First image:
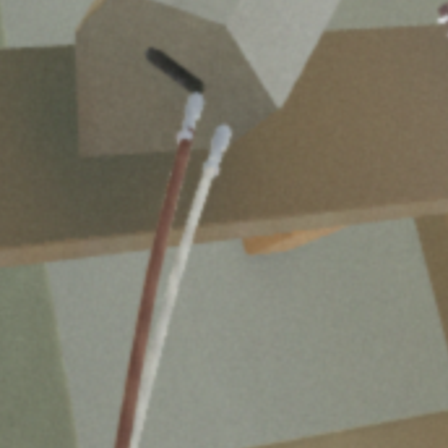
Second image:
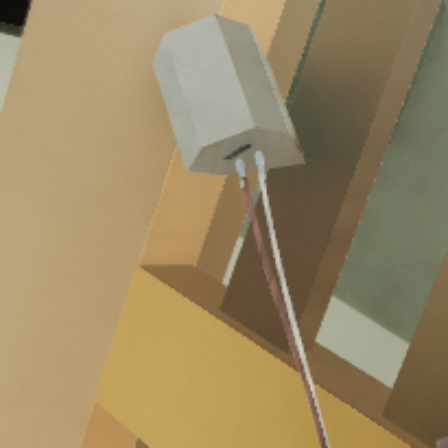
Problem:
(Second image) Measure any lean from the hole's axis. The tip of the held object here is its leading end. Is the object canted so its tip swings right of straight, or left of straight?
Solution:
Right
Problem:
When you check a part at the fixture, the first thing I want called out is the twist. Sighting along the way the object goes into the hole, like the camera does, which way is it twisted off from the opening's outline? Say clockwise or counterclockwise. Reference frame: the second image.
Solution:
clockwise
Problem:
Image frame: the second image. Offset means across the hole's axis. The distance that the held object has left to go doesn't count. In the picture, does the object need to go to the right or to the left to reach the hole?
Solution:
It needs to go to the left.
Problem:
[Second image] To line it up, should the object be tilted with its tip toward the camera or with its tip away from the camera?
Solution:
Tilt it 19° with its tip toward the camera.
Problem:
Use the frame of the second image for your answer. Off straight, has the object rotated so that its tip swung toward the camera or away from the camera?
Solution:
Away from the camera
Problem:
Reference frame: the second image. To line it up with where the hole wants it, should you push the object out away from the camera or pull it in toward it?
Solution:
Push out
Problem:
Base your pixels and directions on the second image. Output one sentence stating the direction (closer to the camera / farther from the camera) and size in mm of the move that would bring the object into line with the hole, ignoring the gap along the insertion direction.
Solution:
Move it 5.7 mm farther from the camera.
